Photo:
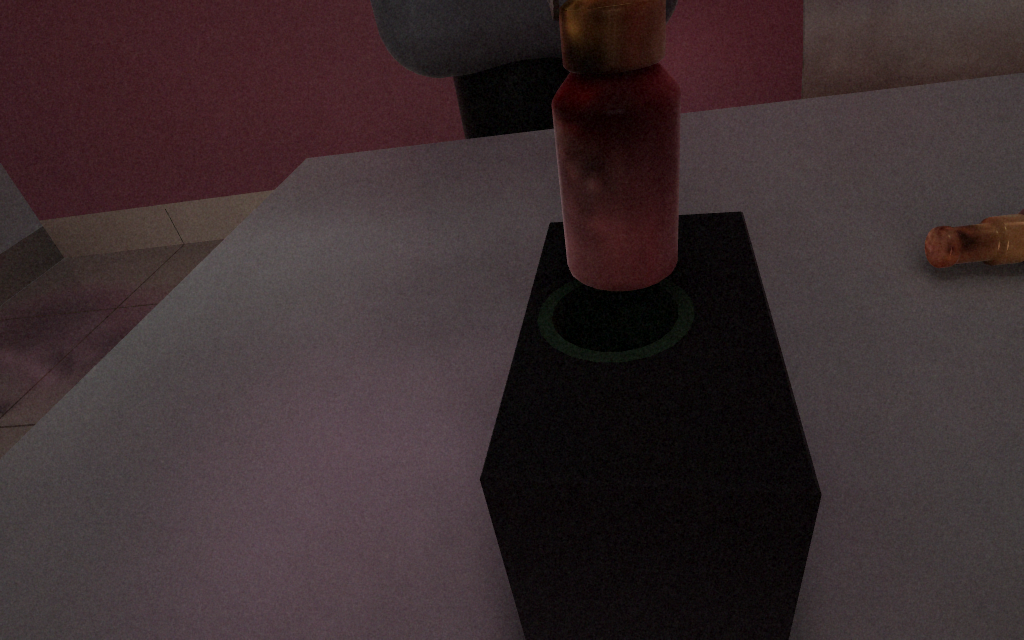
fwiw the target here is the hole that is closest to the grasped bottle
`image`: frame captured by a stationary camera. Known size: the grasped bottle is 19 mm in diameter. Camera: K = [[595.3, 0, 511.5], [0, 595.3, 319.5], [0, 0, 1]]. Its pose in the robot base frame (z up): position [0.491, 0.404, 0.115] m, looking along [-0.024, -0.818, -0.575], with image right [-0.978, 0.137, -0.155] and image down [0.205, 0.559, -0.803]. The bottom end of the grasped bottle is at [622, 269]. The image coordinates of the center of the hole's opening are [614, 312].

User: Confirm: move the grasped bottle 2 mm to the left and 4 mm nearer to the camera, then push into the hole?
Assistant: Yes. It's already straight, so go ahead.
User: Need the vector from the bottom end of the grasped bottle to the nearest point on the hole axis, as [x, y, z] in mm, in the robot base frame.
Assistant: [2.8, 3.7, 0.0]
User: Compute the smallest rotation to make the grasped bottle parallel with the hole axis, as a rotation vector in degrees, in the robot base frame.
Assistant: [-1, 1, 0]
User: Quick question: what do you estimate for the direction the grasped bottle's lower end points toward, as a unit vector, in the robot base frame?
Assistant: [0.02, 0.02, -1.00]
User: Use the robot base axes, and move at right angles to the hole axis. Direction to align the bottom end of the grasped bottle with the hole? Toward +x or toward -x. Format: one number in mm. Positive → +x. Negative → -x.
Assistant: 3
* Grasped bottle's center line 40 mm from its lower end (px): [612, 20]
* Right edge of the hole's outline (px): [679, 307]
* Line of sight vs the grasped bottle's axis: 60°
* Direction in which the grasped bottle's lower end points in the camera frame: [0.14, 0.82, 0.55]
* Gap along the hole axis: 6 mm
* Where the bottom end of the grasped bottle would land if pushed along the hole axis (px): [623, 297]
